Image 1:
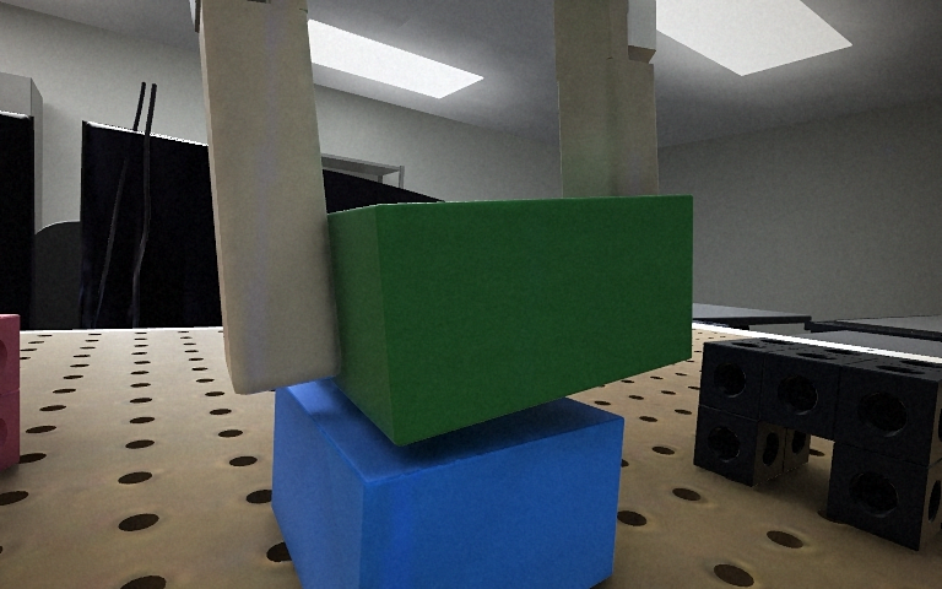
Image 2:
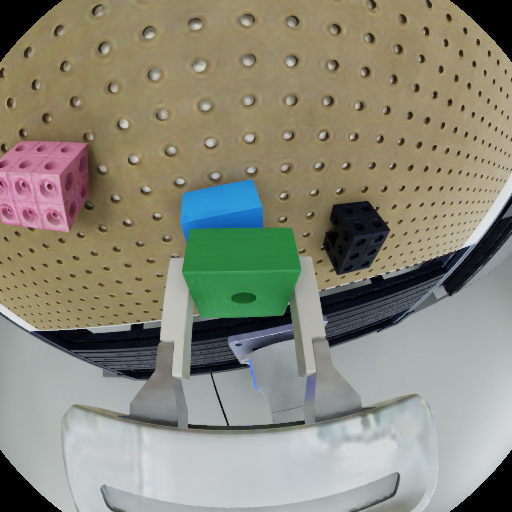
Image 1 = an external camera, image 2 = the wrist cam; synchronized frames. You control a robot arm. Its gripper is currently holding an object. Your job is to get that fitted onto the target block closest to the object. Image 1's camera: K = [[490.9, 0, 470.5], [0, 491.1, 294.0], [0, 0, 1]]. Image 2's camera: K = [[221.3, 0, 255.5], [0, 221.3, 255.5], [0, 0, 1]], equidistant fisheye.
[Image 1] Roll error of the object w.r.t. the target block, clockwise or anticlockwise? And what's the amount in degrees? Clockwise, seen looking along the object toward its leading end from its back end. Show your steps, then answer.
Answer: Across its leading end, its midline runs from (335, 387) to (588, 333)
Matched to the target block, that would run from (341, 391) to (579, 331)
So it's rolled about 5° clockwise
Answer: Clockwise, 5°
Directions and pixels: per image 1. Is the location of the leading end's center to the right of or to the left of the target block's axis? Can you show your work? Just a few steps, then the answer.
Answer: Leading end at (480, 356), target block at (430, 395)
Gap along the axis ≈ 8.5 mm
Pushed straight on, it lands at (477, 395)
Its miss has a component of 47.7 px to the right
Scale that way ≈ 4.74 px/mm
Offset = 47.7 / 4.74 = 10.1 mm
Answer: Right
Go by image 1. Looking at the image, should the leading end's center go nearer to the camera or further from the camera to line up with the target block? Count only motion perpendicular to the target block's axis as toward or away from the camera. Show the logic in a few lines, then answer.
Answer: Image 1: leading end at (480, 356), target block at (430, 395)
Image 2: leading end at (241, 258), target block at (225, 248)
Let g be the gap along the axis, d the offset away from image 1's camera, and s the offset to the right in image 1
s ≈ 10.1 mm
In image 1 it looks 8.5 mm out along the axis: 0.96 g + 0.26 d - 0.01 s = 8.5
In image 2 it looks 8.7 mm out along the axis: 0.75 g - 0.56 d + 0.34 s = 8.7
Solving: g = 8.4 mm, d = 1.9 mm
Answer: Nearer
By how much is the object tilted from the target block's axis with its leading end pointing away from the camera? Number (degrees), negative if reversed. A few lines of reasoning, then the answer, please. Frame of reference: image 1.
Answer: If it were straight, the object would be seen about 79° from end-on
It's seen about 74° from end-on
Its back end leans 79 - 74 = 5° nearer to the camera, so its leading end points further from the camera
Answer: 5
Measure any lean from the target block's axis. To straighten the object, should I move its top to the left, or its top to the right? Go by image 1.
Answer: Top to the right
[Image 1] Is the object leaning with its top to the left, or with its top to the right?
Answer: Top to the left
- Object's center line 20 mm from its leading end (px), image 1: (474, 262)
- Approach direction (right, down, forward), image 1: [-0.06, 1.00, 0.06]
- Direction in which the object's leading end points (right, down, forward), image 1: [0.06, 0.99, 0.14]
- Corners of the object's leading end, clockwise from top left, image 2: (189, 228), (292, 227), (279, 280), (203, 282)
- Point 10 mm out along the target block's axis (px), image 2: (227, 259)
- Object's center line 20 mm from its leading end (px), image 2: (241, 283)
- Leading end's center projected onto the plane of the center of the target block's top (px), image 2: (239, 249)
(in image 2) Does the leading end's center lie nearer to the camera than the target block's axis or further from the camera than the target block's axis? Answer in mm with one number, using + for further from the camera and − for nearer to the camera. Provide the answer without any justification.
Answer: 3.9
